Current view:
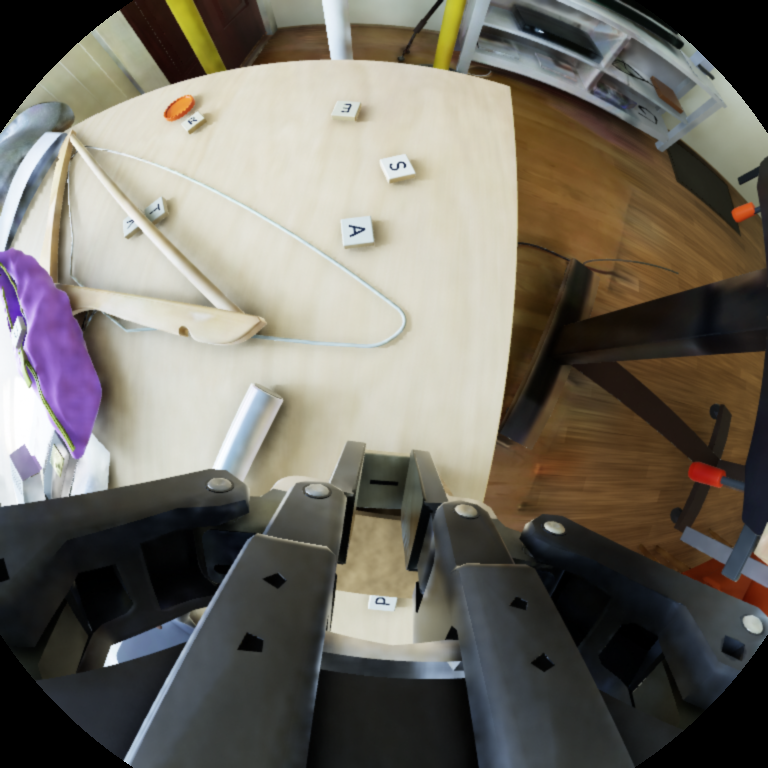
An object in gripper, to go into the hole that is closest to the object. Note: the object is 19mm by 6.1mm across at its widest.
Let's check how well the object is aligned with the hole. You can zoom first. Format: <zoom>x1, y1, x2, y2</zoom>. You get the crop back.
<zoom>330, 420, 450, 540</zoom>
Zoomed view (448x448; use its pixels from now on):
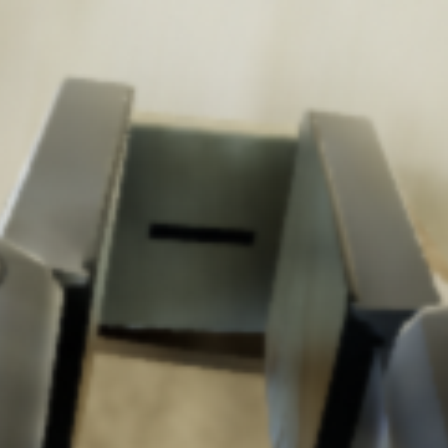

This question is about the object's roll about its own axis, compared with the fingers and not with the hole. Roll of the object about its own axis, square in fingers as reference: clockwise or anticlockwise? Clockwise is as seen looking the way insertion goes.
anticlockwise

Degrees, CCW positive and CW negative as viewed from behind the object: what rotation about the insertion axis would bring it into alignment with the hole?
-12.9°

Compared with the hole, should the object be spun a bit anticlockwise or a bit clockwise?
clockwise

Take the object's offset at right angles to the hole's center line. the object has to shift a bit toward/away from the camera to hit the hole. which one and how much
away, 2.8 mm

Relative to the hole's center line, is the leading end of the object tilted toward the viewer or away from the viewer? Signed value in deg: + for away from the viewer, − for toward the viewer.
-0.9
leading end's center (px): (177, 319)
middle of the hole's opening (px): (201, 335)
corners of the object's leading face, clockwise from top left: (70, 299), (265, 310), (285, 335), (81, 326)
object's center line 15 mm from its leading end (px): (203, 165)
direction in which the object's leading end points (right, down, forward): [-0.16, 0.99, 0.00]
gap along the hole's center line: 2.5 mm
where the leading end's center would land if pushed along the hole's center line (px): (173, 342)
